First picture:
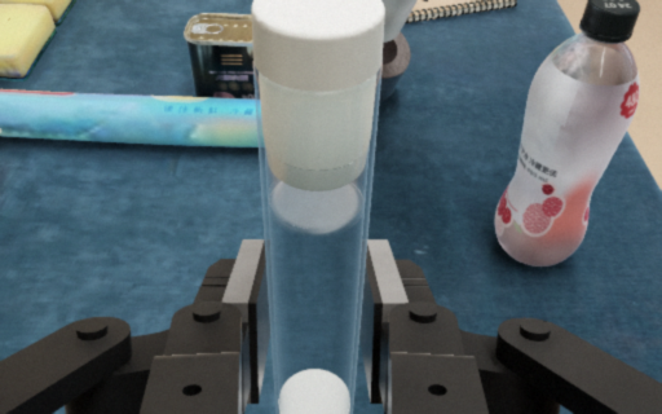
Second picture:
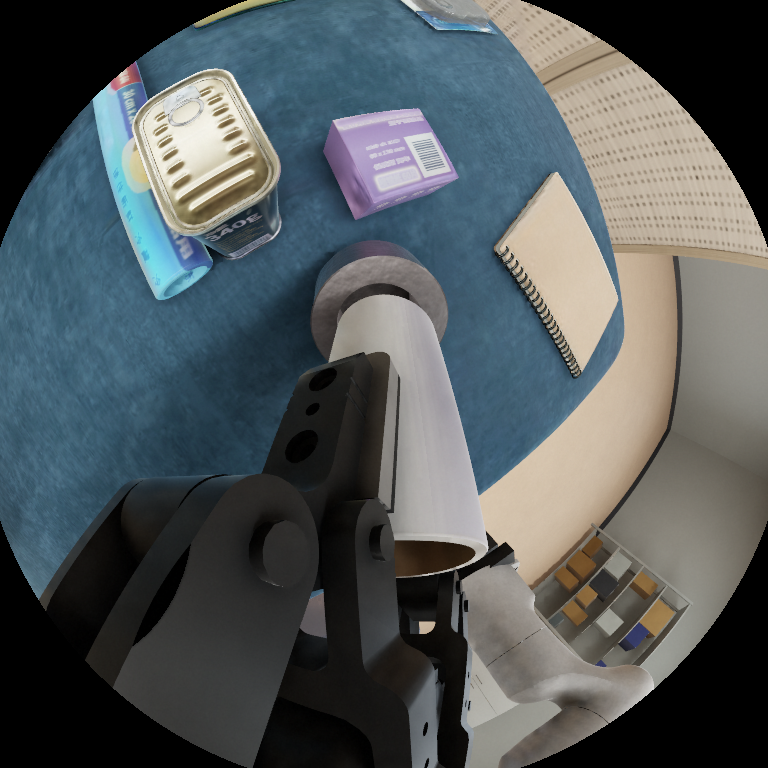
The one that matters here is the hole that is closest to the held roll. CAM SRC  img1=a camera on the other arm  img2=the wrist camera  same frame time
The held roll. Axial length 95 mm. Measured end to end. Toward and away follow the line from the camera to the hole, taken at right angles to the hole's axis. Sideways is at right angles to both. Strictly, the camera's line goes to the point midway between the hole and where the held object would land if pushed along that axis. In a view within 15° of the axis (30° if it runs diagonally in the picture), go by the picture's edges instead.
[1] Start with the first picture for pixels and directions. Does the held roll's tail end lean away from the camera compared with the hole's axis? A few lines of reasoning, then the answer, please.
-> If it were straight, the held roll would be seen about 47° from end-on
It's seen about 39° from end-on
Its tail end leans 47 - 39 = 8° toward the camera, so its leading end points away from the camera
Final answer: No
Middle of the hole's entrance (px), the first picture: (373, 45)
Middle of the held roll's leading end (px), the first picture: (377, 22)
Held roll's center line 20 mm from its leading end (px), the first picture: (383, 9)
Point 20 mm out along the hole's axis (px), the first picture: (380, 32)
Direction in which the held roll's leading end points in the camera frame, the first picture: [-0.23, 0.33, 0.92]
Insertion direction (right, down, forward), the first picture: [-0.27, 0.44, 0.86]
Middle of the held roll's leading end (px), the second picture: (386, 341)
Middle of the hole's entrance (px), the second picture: (381, 324)
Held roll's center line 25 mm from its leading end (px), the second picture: (387, 375)
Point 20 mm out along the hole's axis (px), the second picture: (386, 342)
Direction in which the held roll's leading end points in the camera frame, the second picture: [-0.01, -0.66, 0.75]
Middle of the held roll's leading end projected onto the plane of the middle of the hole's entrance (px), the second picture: (378, 313)
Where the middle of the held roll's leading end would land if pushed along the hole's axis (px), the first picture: (367, 42)

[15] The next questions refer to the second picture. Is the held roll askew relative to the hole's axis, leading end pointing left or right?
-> Right

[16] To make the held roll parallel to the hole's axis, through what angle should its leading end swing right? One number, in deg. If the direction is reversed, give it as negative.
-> -7
